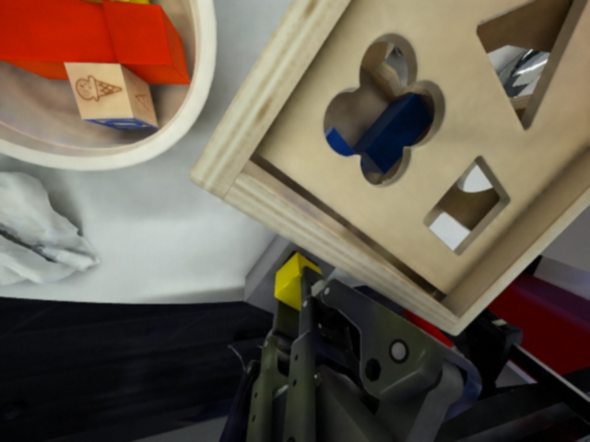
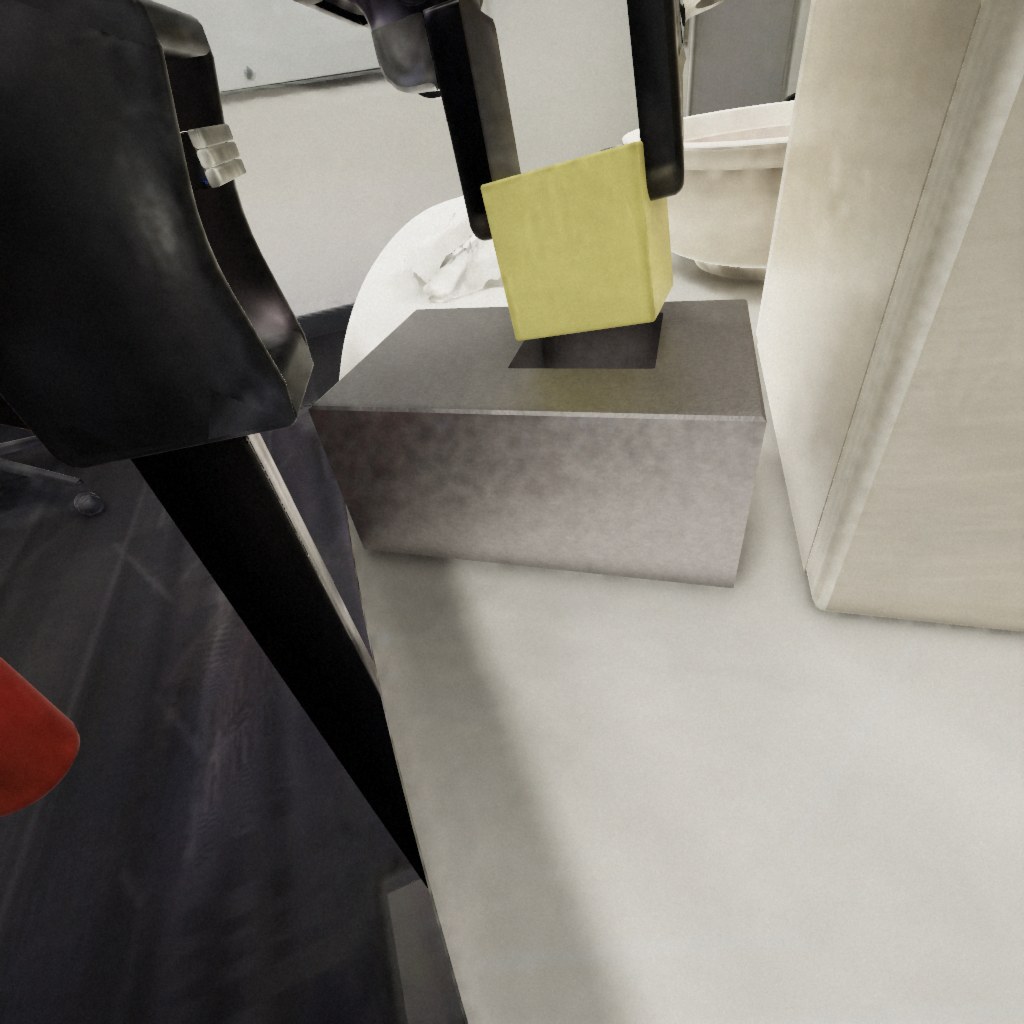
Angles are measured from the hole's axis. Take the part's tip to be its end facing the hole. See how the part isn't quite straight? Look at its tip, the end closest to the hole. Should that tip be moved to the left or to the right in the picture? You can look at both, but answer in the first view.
Left

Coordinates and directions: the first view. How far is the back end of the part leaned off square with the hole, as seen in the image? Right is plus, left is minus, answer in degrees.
-10.0°

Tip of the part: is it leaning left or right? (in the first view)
Right.

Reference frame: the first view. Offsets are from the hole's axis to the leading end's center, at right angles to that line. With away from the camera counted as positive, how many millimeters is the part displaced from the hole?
-2 mm

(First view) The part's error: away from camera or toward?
Toward the camera.

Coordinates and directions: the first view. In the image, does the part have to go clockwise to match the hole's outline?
No.

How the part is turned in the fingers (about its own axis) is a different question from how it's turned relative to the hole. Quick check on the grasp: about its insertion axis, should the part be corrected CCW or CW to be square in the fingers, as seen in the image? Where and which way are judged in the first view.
CCW

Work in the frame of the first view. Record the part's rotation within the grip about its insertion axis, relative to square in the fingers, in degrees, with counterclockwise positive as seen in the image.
-5.0°

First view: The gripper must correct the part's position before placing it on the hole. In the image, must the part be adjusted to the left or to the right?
To the left
